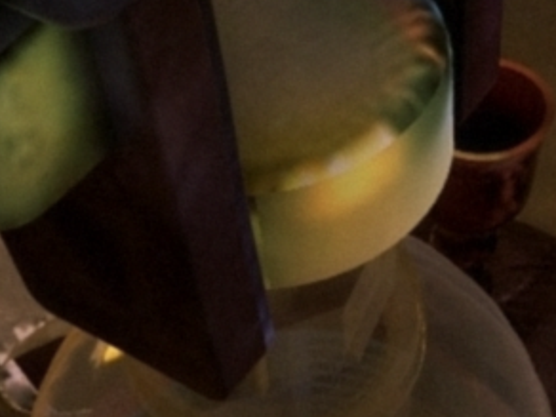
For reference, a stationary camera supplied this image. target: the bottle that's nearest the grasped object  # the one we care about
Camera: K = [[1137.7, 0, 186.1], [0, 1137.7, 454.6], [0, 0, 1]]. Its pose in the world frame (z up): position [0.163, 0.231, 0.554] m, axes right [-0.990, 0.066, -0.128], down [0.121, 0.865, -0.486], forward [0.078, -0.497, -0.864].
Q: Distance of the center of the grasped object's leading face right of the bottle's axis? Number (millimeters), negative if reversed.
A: 2.0
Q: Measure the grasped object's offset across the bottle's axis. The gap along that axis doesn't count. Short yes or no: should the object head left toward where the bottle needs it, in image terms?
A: Yes
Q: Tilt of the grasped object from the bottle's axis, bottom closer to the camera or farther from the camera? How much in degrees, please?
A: 3° closer
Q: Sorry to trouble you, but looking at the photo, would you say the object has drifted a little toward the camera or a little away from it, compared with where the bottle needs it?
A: away
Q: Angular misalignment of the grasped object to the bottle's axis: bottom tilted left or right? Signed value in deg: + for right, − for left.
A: 3
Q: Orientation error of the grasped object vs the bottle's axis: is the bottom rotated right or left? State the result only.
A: Right
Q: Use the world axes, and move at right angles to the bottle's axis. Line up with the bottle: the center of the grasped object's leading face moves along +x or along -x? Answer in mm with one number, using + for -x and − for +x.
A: -2.0
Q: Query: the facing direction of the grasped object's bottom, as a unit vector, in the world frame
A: [-0.05, 0.05, -1.00]
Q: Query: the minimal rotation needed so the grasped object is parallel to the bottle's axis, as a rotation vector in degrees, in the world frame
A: [-3, -3, 0]
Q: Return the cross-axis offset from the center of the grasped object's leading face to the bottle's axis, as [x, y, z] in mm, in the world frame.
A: [2.0, 2.4, 0.0]
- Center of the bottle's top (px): (259, 240)
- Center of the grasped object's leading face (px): (274, 155)
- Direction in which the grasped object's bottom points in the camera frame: [0.18, 0.52, 0.83]
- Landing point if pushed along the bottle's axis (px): (279, 216)
